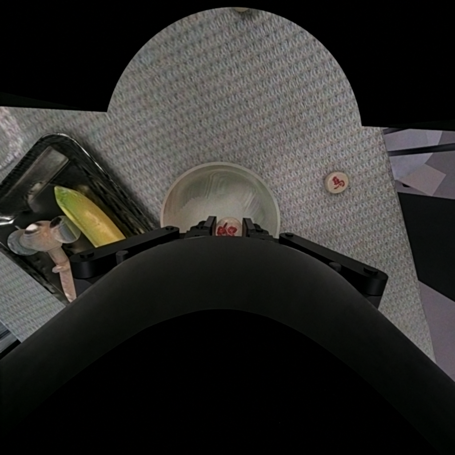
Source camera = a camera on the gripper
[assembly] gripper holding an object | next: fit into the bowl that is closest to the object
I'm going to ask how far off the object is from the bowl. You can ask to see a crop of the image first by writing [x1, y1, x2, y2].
[80, 80, 350, 350]
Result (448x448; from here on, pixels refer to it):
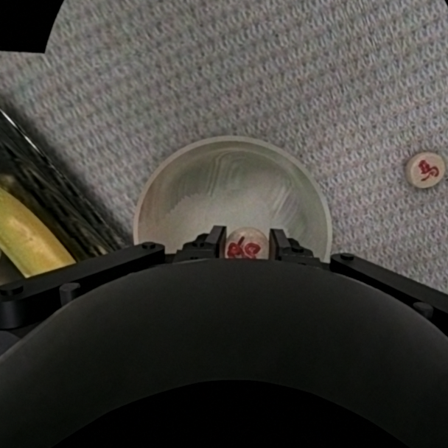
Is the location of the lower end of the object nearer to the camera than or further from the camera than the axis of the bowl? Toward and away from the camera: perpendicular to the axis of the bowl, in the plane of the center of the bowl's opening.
Nearer
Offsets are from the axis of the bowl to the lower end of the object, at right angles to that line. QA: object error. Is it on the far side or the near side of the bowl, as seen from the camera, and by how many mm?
Near side, 2.7 mm
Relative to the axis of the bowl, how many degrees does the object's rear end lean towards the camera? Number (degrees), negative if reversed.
-3.8
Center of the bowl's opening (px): (232, 240)
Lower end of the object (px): (247, 246)
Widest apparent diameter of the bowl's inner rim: 189 px
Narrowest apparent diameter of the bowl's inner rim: 181 px
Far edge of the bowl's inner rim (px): (219, 323)
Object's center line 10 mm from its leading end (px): (246, 252)
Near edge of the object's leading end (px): (250, 226)
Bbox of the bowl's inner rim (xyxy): [138, 141, 326, 323]
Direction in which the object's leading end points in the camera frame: [0.02, -0.35, 0.94]
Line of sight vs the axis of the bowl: 16.4°
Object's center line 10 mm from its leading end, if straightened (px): (246, 251)
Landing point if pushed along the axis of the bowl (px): (247, 238)
